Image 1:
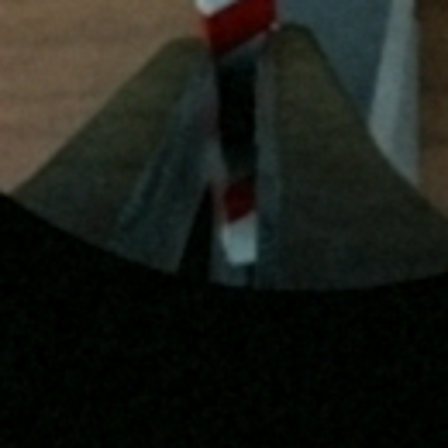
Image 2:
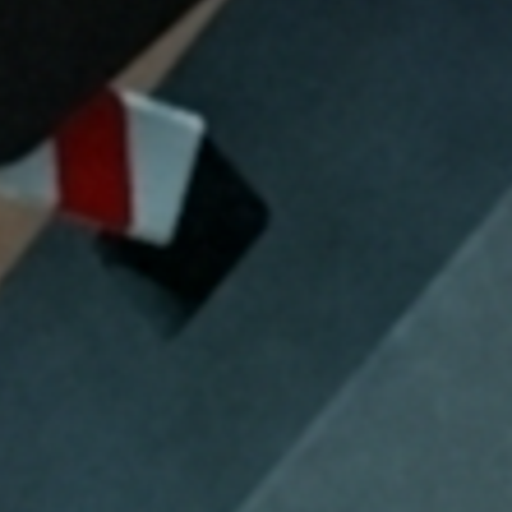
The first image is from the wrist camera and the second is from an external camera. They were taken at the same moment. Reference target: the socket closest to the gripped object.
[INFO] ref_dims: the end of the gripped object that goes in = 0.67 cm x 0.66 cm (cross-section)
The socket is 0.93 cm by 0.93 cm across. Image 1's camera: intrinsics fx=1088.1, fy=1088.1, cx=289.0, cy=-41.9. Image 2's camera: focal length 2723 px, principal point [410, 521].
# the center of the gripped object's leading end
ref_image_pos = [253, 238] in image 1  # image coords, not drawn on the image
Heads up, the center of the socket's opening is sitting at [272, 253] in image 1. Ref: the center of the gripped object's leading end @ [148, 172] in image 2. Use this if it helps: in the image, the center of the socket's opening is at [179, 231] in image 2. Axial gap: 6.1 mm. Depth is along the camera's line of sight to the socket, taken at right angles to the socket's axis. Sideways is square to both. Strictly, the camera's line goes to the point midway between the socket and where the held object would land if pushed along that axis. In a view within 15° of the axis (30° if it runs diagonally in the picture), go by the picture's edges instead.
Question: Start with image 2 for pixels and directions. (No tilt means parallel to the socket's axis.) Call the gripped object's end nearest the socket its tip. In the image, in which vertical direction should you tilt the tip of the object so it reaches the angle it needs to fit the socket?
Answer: Down
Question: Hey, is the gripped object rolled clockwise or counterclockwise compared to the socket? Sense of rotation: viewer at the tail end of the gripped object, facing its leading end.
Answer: counterclockwise
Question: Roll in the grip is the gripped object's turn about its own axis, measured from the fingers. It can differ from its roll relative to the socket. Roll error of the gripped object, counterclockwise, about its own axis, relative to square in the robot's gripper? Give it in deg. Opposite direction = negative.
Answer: 14
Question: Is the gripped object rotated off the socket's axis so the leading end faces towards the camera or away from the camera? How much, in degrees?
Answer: 0°
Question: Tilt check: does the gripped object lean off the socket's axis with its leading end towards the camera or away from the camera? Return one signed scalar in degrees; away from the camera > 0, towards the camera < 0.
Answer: 0
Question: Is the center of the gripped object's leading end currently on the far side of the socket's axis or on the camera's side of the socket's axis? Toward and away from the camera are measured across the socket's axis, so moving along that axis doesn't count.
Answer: camera's side
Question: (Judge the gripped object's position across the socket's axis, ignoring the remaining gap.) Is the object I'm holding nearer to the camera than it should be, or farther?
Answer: It's nearer than it should be.
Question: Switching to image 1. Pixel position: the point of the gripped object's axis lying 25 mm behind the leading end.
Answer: [240, 61]
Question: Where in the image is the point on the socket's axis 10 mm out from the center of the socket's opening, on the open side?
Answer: [269, 199]
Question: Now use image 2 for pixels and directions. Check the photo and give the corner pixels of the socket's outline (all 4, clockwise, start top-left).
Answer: [190, 116], [277, 216], [167, 349], [86, 245]
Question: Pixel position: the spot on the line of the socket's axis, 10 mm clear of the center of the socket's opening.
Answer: [55, 170]
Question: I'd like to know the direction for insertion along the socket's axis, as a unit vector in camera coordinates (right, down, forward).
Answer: [0.56, 0.23, 0.80]
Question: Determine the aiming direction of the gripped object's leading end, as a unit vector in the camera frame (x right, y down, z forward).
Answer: [0.61, 0.13, 0.78]
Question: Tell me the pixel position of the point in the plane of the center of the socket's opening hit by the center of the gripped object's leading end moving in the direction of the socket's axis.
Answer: [221, 209]
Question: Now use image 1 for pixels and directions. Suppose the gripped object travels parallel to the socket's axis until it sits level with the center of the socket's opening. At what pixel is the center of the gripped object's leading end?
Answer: [256, 270]
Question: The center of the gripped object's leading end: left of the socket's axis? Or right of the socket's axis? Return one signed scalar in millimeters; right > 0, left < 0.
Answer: -2.0
